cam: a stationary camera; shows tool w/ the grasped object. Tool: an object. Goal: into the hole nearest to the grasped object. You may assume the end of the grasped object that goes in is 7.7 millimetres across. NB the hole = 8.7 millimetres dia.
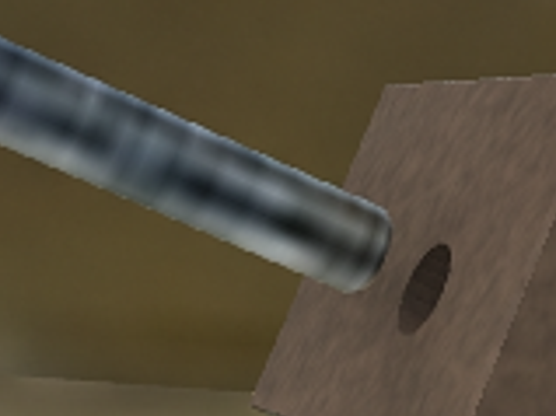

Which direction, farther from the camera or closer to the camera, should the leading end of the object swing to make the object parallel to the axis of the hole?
Farther
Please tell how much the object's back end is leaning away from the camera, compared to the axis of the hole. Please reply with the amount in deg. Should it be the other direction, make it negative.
+4
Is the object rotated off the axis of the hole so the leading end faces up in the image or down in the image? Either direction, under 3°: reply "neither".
neither
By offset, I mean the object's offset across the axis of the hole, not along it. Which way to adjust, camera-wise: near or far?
Far.
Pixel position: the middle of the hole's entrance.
(423, 289)
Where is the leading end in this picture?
(376, 255)
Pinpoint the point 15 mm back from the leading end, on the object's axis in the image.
(214, 184)
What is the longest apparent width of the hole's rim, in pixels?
101
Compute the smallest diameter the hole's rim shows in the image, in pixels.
36
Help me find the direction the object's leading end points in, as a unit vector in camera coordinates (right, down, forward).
[0.84, 0.38, 0.38]
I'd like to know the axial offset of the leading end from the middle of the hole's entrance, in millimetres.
6
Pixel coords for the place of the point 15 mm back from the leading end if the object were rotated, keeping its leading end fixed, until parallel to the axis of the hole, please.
(218, 183)
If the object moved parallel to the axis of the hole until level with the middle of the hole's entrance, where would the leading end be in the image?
(433, 282)
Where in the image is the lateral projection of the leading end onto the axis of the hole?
(366, 262)
